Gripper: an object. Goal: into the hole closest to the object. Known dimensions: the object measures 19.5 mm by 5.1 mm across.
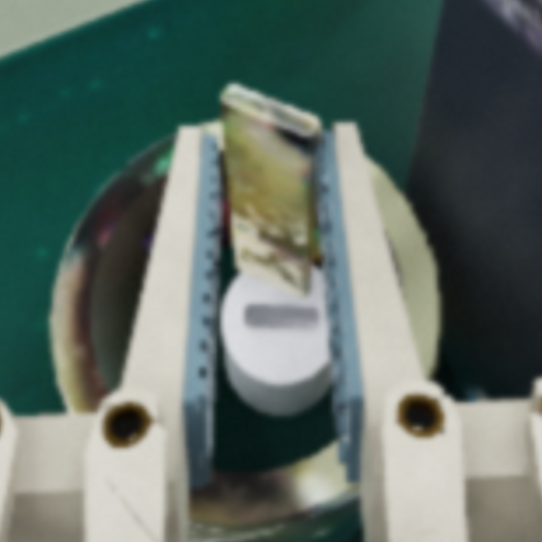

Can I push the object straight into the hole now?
Not yet. Turn the object 22 degrees counterclockwise, as seen from its top. Shift the object 2.0 mm right and 0.5 mm to the far side. Then slide it straight in.

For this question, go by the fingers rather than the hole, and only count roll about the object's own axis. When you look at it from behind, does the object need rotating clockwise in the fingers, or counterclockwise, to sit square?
counterclockwise

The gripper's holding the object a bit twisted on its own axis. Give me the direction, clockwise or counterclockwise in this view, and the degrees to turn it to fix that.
Counterclockwise, 26°
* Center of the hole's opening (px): [281, 316]
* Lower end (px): [273, 276]
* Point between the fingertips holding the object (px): [268, 177]
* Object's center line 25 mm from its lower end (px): [272, 234]
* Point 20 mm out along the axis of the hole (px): [281, 288]

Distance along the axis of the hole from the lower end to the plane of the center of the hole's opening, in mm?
Unclear at this size: roughly 8 to 37 mm. A closer look would settle it.
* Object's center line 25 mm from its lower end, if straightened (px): [272, 233]
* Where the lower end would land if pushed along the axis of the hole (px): [274, 319]
